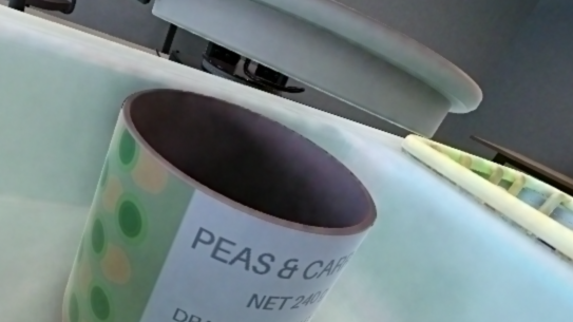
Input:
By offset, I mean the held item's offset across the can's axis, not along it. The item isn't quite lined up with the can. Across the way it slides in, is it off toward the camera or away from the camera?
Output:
toward

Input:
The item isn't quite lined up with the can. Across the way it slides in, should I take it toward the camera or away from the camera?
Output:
away

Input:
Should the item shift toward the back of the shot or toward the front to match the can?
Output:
Toward the back

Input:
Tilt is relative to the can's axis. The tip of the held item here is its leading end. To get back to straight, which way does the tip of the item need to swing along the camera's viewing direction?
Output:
Away from the camera

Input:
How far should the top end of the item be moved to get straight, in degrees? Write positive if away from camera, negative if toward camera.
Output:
-6°
